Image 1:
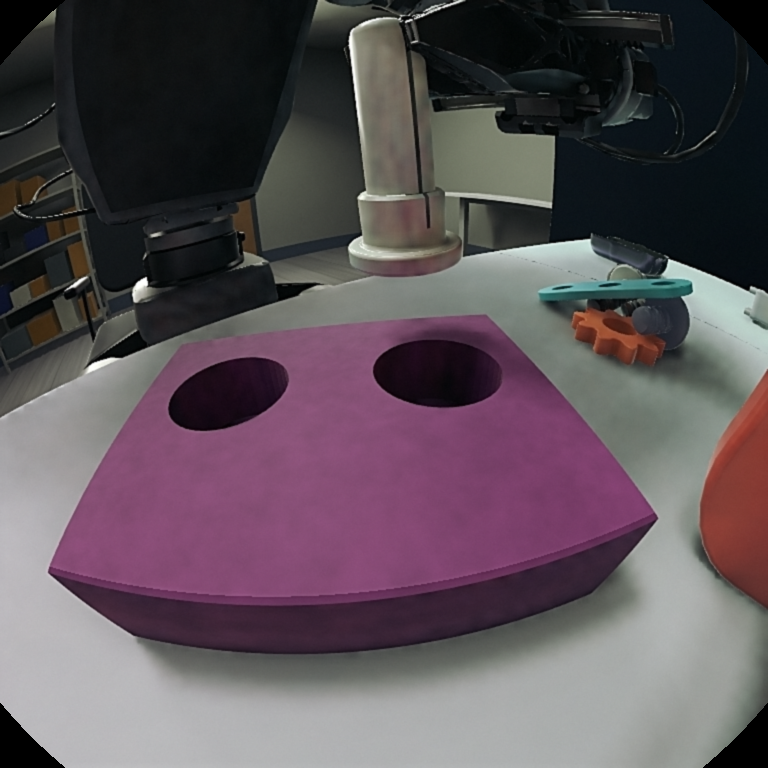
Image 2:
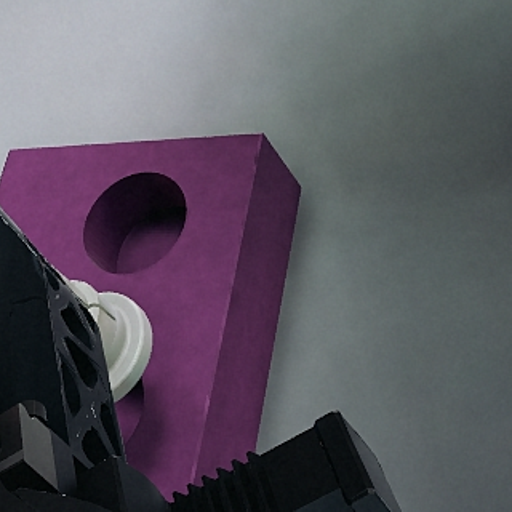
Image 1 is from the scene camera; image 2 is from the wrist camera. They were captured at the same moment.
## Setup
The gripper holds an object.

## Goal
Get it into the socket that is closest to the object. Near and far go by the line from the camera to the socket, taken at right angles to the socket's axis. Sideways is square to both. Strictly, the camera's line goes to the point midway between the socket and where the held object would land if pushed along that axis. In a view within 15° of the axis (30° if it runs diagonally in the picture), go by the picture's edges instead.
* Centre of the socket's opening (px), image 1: (438, 368)
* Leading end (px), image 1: (406, 260)
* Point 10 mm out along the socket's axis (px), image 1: (440, 329)
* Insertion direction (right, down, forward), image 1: [0.03, 0.84, 0.55]
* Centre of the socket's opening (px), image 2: (87, 404)
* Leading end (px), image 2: (102, 357)
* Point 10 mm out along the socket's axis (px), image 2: (67, 389)
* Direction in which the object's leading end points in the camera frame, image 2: [0.59, 0.56, 0.58]
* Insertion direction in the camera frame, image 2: [0.53, 0.50, 0.68]
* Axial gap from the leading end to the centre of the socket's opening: 22.3 mm
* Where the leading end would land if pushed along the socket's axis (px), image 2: (147, 391)
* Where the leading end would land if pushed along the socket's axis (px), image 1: (406, 340)

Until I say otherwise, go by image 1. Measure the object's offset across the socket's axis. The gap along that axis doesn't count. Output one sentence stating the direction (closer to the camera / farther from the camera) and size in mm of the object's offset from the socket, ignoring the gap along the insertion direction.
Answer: The object is 14.2 mm farther from the camera.

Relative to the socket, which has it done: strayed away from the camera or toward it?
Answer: away

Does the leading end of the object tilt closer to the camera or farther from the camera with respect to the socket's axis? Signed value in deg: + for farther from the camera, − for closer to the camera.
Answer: 6.7

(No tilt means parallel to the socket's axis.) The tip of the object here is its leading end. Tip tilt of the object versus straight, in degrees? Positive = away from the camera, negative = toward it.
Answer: +6.7°

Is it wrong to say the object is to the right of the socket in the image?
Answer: Yes
